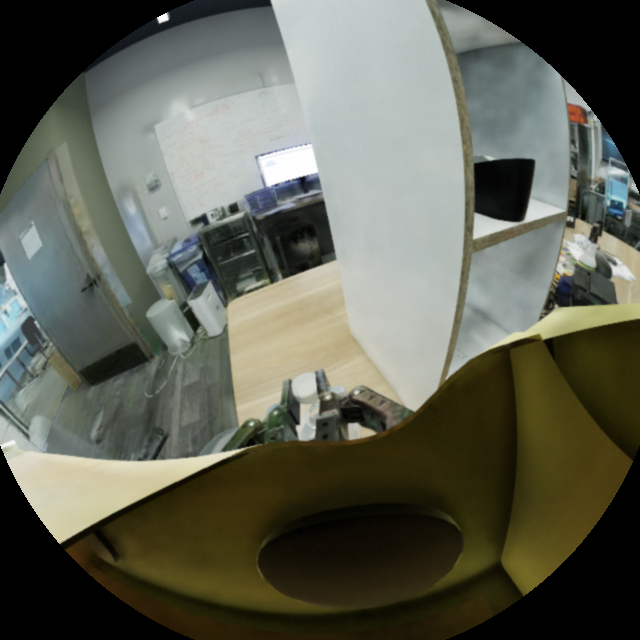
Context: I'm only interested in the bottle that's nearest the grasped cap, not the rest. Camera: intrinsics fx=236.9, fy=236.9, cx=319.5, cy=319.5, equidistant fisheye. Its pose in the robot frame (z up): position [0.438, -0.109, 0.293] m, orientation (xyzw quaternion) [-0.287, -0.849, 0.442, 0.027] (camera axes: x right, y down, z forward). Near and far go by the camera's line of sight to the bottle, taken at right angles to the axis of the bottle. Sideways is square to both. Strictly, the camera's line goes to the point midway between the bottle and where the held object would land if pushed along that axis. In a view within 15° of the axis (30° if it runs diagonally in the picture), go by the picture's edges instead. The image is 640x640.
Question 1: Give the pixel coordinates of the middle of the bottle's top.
(318, 409)
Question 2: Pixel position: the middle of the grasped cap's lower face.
(309, 391)
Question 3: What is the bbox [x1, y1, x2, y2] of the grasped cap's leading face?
[295, 379, 324, 404]
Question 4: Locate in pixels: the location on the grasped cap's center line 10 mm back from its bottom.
(305, 384)
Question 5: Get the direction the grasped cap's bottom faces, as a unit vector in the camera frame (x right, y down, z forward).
[0.31, 0.76, 0.57]
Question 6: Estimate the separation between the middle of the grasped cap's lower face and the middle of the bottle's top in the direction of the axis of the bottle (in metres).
0.0243 m
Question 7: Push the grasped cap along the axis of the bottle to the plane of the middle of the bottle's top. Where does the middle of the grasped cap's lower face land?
(315, 406)
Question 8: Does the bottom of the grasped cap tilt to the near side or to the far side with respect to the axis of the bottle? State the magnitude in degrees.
Near side, 3°
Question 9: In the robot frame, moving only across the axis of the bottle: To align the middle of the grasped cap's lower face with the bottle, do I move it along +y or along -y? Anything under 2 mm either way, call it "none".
+y
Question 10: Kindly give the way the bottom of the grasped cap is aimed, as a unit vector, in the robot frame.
[-0.07, 0.07, -0.99]
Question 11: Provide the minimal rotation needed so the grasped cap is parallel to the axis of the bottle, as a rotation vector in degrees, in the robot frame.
[-4, -4, 0]
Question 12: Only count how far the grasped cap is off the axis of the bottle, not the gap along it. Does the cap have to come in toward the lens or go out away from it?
in
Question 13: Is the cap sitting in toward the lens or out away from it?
out
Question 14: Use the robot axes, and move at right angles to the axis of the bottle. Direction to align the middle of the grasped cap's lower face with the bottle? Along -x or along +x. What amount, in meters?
+x, 0.0001 m
